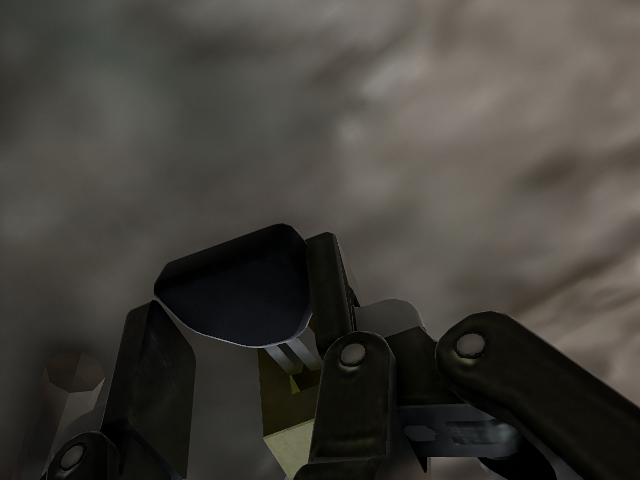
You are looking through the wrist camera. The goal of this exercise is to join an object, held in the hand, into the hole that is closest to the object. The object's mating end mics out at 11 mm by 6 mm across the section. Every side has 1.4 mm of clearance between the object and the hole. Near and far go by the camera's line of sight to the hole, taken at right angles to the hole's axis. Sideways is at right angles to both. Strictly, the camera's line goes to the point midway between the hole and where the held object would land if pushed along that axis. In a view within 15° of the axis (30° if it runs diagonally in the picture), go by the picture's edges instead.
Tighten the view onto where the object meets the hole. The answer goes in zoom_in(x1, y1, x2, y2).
zoom_in(160, 210, 370, 420)
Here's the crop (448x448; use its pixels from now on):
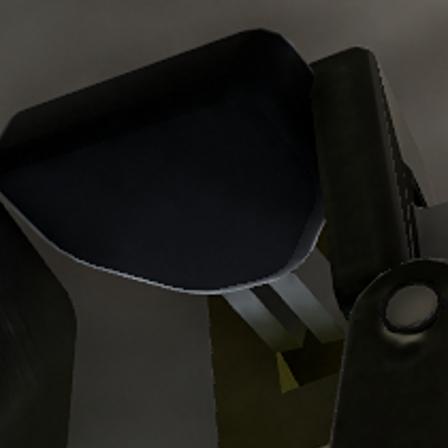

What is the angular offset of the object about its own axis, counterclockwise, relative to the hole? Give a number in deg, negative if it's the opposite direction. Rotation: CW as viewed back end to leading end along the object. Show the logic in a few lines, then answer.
Across its leading end, its midline runs from (280, 333) to (354, 317)
Matched to the hole, that would run from (279, 346) to (354, 304)
So it's rolled about 22° clockwise
So: -22

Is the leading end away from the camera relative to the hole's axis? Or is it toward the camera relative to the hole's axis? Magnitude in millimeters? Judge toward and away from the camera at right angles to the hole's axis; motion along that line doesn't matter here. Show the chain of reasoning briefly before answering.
Leading end at (316, 325), hole at (329, 348)
Gap along the axis ≈ 2.6 mm
Pushed straight in, it lands at (324, 339)
Its miss has a component of 10.4 px away from the camera
Scale that way ≈ 5.56 px/mm
Offset = 10.4 / 5.56 = 1.9 mm
So: 1.9 mm away

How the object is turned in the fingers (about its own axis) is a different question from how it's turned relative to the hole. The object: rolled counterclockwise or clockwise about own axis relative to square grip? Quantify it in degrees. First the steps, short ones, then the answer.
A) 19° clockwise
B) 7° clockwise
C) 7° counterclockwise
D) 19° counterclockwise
Across its leading end, its midline runs from (280, 333) to (354, 317)
Square in the fingers, that would run from (279, 344) to (354, 306)
So it's rolled about 19° clockwise
So: A

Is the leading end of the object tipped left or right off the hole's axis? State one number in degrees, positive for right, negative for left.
11

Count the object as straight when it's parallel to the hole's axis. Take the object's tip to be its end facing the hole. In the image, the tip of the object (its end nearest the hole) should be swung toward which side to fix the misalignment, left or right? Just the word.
left

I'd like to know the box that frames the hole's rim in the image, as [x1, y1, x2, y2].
[274, 305, 386, 393]

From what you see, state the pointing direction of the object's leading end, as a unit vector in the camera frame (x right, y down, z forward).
[0.51, 0.70, 0.50]

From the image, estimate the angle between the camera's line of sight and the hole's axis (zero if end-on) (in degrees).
47

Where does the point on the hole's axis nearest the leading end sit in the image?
(322, 334)

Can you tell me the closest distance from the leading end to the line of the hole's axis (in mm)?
1.9
